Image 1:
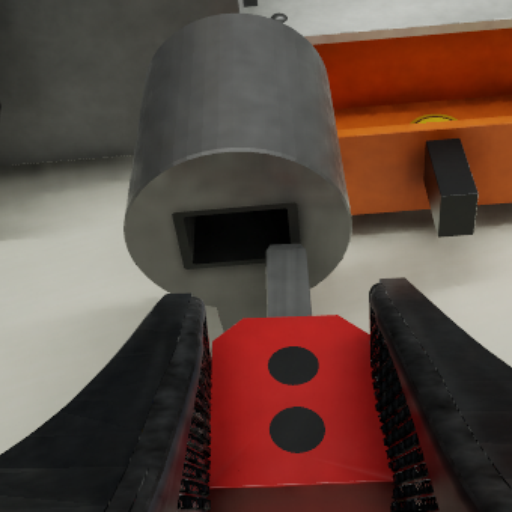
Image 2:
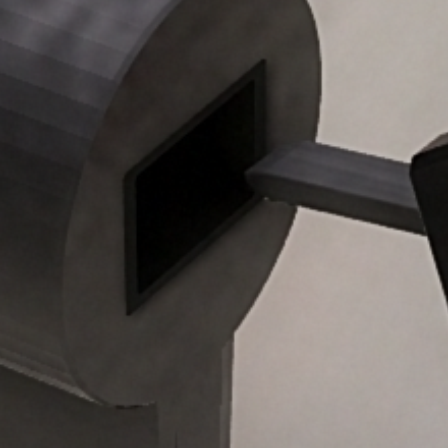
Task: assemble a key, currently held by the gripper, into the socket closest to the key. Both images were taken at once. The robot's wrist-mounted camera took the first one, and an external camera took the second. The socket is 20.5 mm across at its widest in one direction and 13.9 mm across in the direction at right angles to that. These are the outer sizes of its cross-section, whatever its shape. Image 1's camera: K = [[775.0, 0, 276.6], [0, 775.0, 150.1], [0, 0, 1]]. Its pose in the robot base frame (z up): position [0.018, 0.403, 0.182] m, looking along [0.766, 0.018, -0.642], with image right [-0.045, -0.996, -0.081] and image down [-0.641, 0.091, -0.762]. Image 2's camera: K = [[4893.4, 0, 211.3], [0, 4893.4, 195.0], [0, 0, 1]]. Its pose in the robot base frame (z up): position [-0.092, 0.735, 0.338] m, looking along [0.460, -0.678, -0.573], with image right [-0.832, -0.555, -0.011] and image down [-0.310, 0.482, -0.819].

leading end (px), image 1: (285,245)
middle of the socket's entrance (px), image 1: (238,237)
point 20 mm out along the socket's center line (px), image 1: (239,317)
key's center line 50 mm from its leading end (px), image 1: (298,461)
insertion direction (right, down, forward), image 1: [-0.04, -0.64, 0.77]
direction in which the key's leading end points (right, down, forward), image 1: [-0.03, -0.53, 0.85]
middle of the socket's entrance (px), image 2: (196,186)
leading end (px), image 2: (261,163)
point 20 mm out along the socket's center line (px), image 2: (372,251)
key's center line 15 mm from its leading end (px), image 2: (390,193)
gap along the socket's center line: 0.2 cm
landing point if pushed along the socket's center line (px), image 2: (248,159)
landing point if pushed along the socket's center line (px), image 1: (284,240)
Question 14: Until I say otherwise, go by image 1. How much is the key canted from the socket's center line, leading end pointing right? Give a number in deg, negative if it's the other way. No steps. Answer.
1
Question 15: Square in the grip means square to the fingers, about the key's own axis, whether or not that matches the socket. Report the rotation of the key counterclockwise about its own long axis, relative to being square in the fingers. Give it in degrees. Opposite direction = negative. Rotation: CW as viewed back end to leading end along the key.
-2
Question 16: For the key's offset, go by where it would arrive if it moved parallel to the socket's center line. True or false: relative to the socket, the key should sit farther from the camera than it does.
False
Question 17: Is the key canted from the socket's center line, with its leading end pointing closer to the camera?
no
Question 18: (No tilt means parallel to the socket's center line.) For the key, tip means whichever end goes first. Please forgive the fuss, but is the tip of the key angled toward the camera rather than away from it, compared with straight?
No
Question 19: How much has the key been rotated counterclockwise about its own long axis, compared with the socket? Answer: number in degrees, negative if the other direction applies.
-3
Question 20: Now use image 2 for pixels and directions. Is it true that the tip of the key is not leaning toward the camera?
Yes
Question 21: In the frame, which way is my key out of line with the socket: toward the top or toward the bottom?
top
